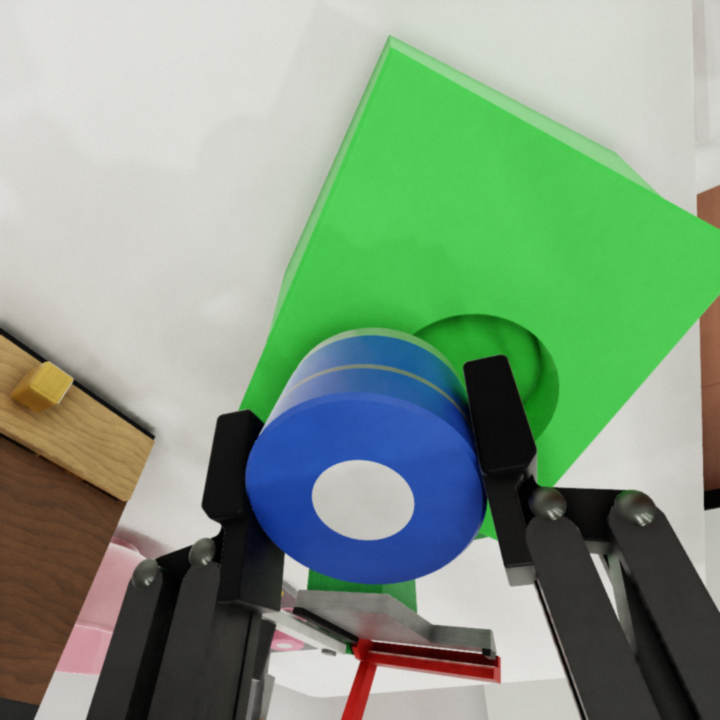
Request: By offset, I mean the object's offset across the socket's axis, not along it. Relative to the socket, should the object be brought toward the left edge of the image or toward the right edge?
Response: It should be brought toward the right edge.
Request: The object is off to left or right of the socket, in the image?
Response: Left
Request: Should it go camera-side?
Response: No.
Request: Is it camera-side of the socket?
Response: Yes.
